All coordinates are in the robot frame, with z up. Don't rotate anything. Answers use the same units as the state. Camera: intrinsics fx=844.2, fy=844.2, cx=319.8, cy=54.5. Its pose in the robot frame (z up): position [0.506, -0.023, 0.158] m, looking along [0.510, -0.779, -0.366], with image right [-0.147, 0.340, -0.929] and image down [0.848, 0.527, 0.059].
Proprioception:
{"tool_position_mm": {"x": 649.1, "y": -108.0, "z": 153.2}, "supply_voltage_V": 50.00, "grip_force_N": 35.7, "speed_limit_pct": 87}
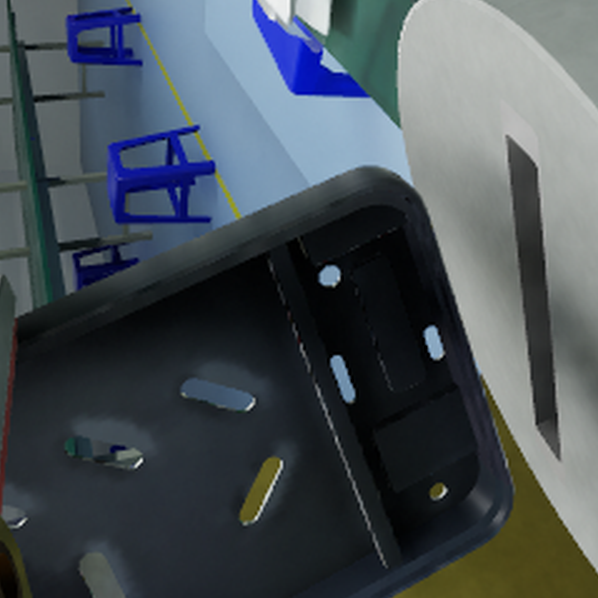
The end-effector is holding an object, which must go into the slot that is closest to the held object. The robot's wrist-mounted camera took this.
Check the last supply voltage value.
50.00 V

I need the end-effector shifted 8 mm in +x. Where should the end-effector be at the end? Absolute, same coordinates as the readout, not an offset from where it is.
{"x": 657.1, "y": -108.0, "z": 153.2}
